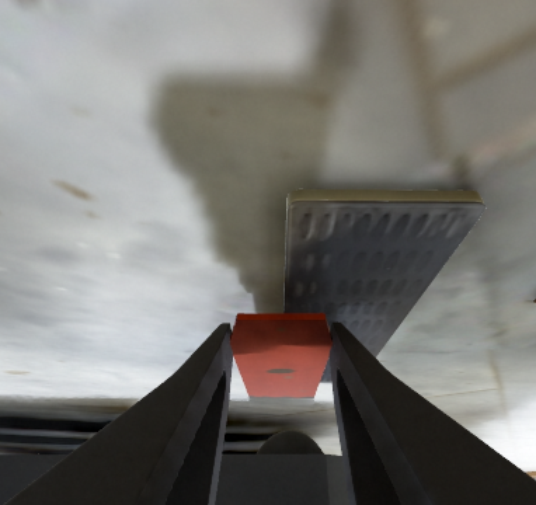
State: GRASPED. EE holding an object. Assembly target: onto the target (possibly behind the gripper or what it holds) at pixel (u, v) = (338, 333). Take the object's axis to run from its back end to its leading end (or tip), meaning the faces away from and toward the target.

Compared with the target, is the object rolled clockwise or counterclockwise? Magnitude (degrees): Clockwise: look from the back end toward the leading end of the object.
counterclockwise, 1°

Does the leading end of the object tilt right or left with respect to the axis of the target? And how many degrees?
right, 1°

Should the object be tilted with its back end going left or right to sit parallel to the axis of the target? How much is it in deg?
right, 1°

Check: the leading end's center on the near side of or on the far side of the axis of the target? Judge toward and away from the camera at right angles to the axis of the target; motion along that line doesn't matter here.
near side
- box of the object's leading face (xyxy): [230, 312, 332, 395]
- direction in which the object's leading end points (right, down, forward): [0.00, -0.82, 0.58]
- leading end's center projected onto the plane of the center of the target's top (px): x=281, y=330

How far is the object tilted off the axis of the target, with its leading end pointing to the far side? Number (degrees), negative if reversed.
0
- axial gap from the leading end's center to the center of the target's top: 0.0159 m
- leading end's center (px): x=281, y=367
